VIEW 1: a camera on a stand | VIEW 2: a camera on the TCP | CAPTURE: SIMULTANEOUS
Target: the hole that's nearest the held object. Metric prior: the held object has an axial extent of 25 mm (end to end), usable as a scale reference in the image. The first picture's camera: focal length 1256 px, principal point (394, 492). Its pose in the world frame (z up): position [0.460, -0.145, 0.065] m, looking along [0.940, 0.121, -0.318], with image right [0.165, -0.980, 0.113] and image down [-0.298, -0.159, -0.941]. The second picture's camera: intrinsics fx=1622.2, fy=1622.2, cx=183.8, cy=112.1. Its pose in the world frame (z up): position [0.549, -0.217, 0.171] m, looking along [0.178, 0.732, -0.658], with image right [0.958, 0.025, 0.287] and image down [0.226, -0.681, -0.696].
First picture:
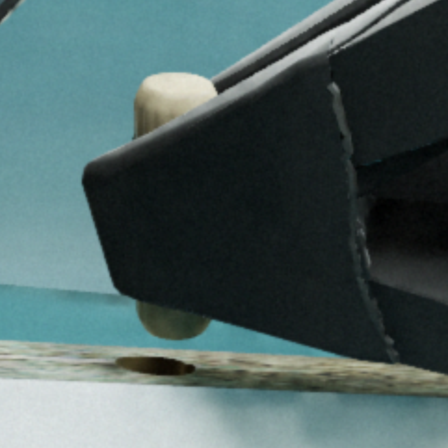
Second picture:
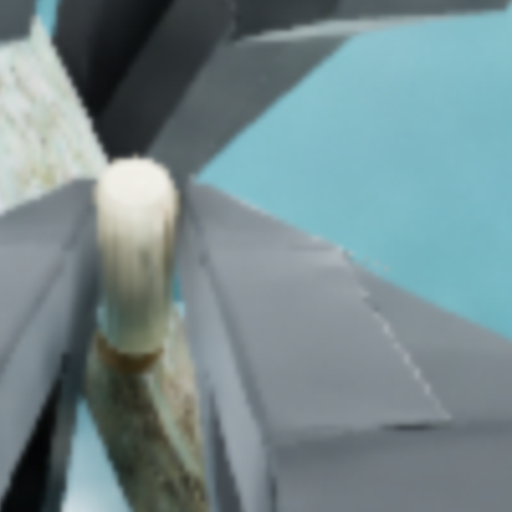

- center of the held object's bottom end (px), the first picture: (175, 327)
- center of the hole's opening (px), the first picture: (155, 365)
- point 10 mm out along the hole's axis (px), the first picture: (160, 267)
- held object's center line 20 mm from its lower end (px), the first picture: (177, 132)
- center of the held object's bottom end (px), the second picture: (136, 333)
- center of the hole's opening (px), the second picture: (129, 343)
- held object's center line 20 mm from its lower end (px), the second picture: (135, 210)
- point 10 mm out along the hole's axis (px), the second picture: (154, 286)
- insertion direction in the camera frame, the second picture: [-0.29, 0.70, 0.66]
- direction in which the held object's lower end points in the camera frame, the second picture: [-0.02, 0.70, 0.71]
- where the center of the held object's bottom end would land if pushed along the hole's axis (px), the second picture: (126, 356)
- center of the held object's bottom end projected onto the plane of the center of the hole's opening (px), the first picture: (173, 368)

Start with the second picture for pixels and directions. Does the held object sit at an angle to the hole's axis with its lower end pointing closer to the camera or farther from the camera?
farther

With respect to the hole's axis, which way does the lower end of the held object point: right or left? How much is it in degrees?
right, 14°

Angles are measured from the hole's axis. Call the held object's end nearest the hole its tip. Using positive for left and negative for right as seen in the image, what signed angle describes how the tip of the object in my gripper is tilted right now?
-14°

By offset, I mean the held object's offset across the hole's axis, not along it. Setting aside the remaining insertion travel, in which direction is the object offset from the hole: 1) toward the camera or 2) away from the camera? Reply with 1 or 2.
1

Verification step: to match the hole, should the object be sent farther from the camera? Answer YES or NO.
YES
